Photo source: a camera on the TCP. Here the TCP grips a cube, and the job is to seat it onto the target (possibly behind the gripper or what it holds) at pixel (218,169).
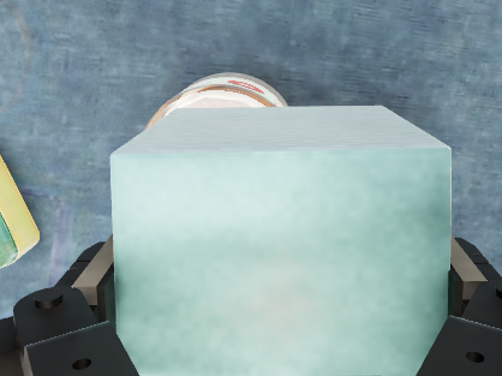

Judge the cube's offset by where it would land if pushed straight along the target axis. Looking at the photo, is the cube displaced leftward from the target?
No
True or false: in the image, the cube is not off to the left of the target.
True
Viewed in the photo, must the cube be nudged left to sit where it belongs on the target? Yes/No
Yes
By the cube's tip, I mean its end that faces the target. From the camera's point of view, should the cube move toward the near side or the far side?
Toward the far side.
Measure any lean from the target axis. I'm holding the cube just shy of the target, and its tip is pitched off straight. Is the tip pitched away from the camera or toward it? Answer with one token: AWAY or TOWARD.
AWAY
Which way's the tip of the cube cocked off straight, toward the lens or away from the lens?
Away
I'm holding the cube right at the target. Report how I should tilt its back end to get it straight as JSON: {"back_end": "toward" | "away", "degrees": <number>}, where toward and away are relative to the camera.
{"back_end": "away", "degrees": 5}
